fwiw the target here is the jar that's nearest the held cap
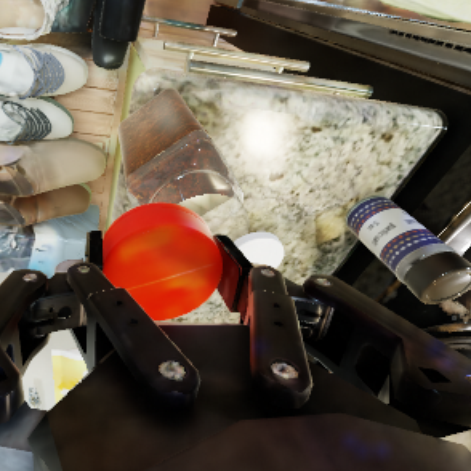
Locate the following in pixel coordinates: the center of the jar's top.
(201, 234)
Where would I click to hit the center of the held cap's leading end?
(156, 251)
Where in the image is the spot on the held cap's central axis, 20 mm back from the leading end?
(162, 276)
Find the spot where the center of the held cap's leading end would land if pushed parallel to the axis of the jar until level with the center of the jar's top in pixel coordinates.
(153, 240)
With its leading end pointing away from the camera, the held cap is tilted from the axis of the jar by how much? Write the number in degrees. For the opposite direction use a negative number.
7
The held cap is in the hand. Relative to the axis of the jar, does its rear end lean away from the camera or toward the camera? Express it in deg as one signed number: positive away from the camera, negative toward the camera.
-7
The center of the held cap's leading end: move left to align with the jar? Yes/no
no
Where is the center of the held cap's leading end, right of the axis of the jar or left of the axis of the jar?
left
